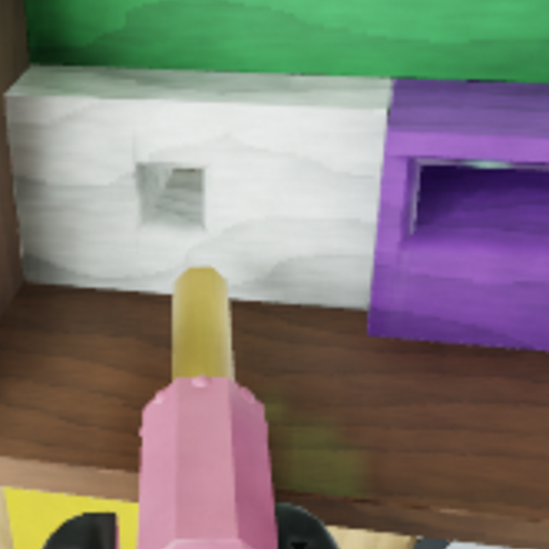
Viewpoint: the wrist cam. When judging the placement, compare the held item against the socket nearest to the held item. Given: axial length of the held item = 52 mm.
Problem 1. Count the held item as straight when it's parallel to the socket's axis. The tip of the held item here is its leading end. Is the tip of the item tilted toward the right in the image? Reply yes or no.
no
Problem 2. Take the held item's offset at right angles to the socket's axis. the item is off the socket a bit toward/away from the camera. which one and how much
away, 3 mm
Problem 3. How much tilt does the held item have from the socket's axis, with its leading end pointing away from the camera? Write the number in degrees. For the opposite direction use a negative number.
5
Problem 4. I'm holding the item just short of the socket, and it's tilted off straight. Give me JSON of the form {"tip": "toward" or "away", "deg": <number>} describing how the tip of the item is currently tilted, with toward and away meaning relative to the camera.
{"tip": "away", "deg": 5}
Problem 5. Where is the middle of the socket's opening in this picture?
(173, 199)
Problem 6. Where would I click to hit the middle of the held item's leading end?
(200, 277)
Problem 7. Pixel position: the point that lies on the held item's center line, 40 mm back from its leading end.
(205, 497)
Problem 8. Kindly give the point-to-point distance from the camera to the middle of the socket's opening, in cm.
13.7 cm
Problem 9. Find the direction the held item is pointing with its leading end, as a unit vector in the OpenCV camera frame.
[0.04, -0.58, 0.82]
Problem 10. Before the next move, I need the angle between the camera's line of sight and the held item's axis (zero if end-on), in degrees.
28°
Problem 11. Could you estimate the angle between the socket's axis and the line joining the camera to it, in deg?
27°
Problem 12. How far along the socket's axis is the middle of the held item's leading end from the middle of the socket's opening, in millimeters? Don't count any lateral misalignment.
9 mm
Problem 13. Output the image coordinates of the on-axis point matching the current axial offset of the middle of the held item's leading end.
(157, 232)
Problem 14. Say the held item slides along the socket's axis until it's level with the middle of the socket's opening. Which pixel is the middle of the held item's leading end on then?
(213, 243)
